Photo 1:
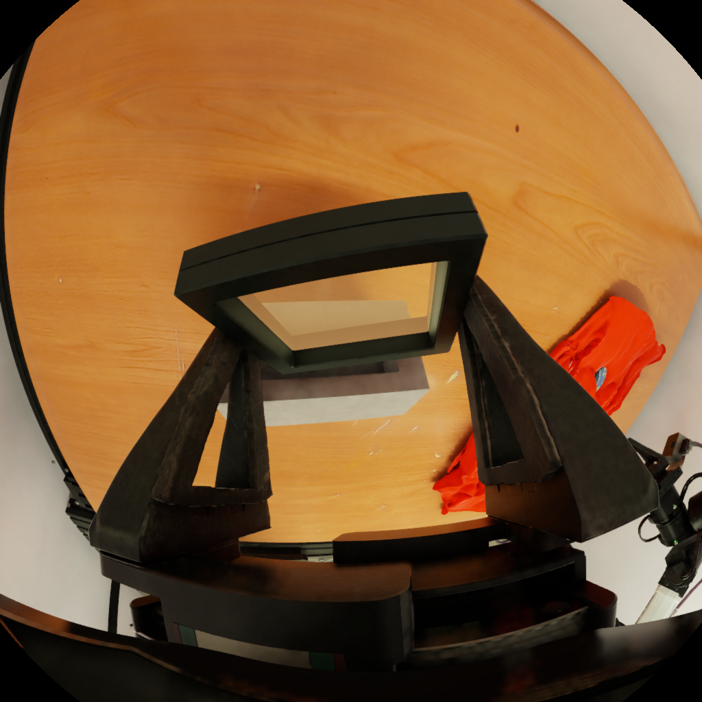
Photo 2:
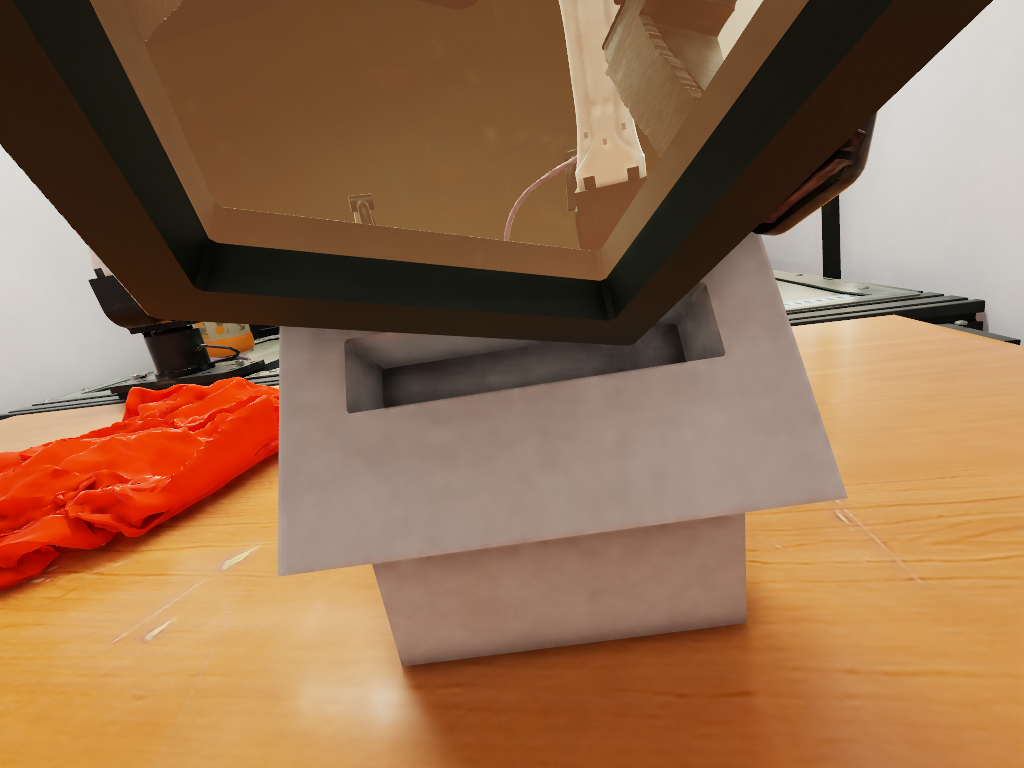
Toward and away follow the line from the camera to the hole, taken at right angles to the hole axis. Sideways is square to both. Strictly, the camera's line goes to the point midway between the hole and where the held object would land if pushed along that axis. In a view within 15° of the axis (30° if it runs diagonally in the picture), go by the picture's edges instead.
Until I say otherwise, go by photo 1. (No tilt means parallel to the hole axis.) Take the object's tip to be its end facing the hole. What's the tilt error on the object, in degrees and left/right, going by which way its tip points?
16.8° right
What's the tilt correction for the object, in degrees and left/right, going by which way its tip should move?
16.8° left
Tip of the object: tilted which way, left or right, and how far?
16.8° to the right
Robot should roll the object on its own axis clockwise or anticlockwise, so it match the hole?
anticlockwise
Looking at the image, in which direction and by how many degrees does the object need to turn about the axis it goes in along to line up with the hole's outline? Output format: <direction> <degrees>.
counterclockwise 3.6
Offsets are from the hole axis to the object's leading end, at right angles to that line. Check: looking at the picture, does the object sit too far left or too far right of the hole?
Too far right
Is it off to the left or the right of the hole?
right
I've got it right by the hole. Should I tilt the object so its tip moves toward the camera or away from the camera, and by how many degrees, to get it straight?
Tip toward the camera, 14.0°
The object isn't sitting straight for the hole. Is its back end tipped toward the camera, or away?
Toward
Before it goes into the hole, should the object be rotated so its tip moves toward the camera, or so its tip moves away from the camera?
It should be rotated so its tip moves toward the camera.
